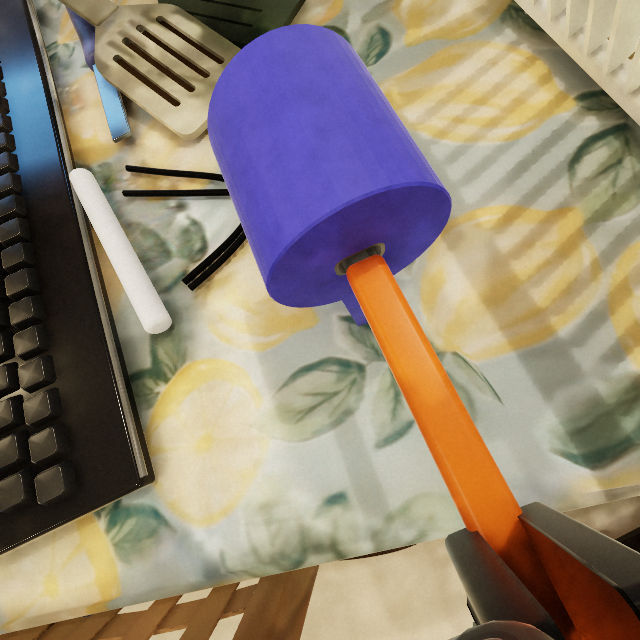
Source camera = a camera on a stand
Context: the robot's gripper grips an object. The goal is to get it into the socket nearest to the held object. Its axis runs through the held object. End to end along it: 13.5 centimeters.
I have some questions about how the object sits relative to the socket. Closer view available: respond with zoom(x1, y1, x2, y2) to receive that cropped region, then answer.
zoom(300, 190, 490, 380)
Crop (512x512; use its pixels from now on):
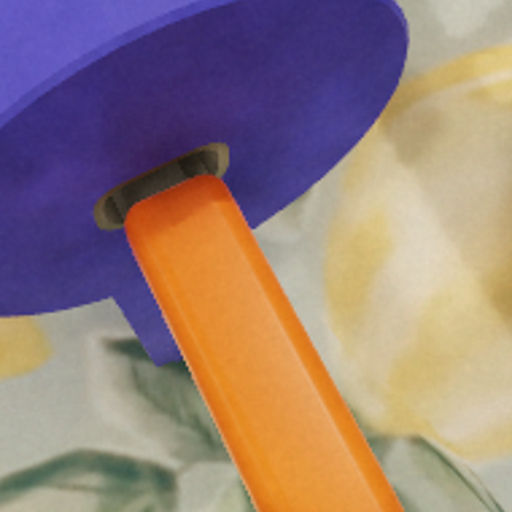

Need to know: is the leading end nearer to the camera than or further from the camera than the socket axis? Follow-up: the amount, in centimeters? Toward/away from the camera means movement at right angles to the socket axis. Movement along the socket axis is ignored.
nearer, 0.15 cm

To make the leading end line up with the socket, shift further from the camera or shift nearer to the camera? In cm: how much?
further, 0.15 cm

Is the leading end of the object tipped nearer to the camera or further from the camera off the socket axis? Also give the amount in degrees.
further, 5 degrees

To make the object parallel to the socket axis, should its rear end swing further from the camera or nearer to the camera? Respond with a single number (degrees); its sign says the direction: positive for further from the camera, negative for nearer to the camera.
5

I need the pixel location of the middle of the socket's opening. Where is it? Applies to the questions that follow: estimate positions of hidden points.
(161, 188)

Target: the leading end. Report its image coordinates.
(167, 197)

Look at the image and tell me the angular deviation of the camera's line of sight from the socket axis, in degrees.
66 degrees

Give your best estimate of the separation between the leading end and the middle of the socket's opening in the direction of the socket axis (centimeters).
0.18 cm

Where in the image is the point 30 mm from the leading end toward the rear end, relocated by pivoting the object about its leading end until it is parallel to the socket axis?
(305, 467)

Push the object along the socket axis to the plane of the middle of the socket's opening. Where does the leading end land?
(160, 182)

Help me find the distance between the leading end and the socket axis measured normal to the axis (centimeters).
0.15 cm
